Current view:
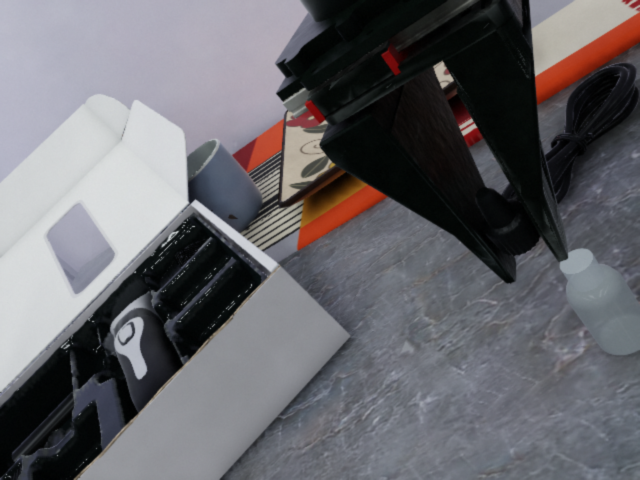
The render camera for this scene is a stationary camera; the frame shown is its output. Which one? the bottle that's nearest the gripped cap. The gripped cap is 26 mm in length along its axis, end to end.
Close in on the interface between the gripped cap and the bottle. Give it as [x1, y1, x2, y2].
[430, 140, 640, 350]
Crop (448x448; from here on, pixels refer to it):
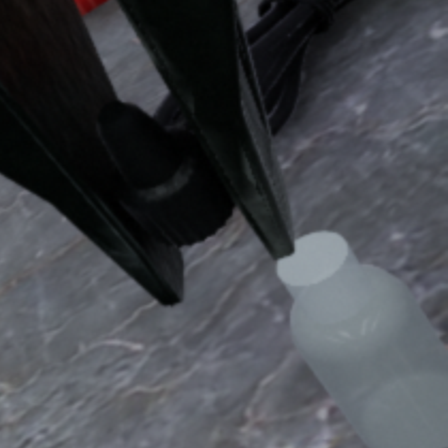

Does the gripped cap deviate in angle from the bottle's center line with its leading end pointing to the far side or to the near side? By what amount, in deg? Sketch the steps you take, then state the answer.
If it were straight, the gripped cap would be seen about 53° from end-on
It's seen about 43° from end-on
Its tail end leans 53 - 43 = 10° to the near side, so its leading end points to the far side
Answer: Far side, 10°

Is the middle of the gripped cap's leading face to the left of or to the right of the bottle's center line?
Left

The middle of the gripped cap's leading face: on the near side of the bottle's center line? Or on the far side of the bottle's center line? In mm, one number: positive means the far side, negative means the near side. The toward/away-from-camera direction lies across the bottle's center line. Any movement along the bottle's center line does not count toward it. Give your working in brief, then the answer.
Leading end at (191, 205), bottle at (311, 258)
Gap along the axis ≈ 23.4 mm
Pushed straight on, it lands at (258, 300)
Its miss has a component of 10.0 px to the near side
Scale that way ≈ 4.18 px/mm
Offset = 10.0 / 4.18 = 2.4 mm
Answer: -2.4
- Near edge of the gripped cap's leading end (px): (212, 237)
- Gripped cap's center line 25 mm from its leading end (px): (113, 115)
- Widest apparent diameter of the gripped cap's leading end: 101 px
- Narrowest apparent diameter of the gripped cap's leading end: 73 px
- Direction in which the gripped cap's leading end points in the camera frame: [0.64, 0.52, 0.57]
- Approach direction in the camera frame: [0.61, 0.66, 0.43]
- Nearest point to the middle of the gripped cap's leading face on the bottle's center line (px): (246, 160)
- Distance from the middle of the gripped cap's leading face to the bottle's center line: 10.8 mm
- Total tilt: 11°
